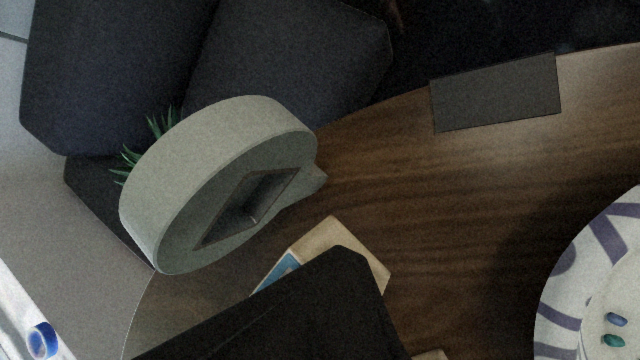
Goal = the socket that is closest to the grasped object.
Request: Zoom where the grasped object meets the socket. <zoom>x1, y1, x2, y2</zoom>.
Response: <zoom>120, 100, 380, 360</zoom>
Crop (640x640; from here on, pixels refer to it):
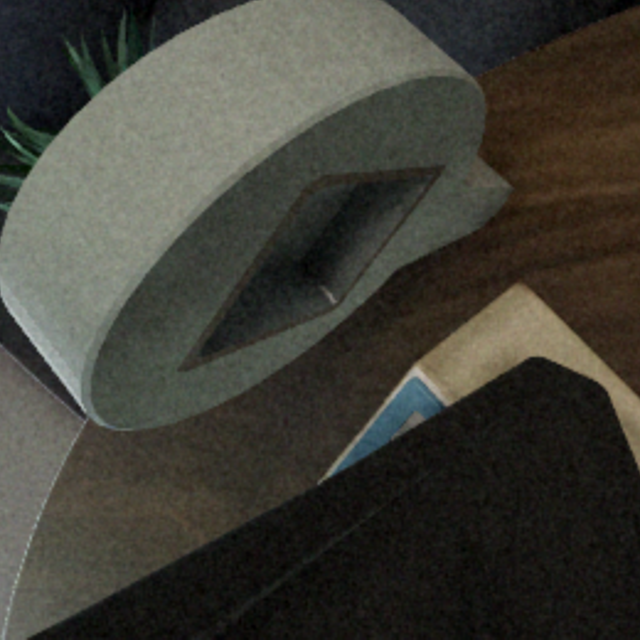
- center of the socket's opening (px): x=327, y=258
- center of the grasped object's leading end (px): x=419, y=380
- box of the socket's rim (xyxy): [193, 175, 434, 361]
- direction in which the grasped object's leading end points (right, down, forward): [-0.71, -0.67, 0.21]
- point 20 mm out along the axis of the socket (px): x=420, y=356
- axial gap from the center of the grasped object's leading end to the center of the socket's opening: 22.0 mm
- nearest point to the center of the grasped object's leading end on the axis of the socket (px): x=430, y=367
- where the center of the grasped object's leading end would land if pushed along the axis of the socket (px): x=318, y=271

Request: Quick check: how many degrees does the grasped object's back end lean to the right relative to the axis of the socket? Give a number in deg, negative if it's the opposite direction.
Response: 0.2

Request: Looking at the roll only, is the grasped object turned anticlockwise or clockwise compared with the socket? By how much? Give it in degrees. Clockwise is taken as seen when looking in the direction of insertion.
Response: 10.2 degrees anticlockwise

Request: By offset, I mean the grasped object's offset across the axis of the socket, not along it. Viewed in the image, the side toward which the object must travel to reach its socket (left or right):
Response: Right

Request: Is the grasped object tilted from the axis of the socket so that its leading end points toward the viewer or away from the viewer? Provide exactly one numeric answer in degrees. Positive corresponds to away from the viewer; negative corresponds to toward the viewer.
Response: -0.8

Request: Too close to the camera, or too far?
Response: Too far.

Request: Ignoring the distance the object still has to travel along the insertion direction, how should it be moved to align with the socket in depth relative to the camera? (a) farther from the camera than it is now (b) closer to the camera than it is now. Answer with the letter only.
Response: b
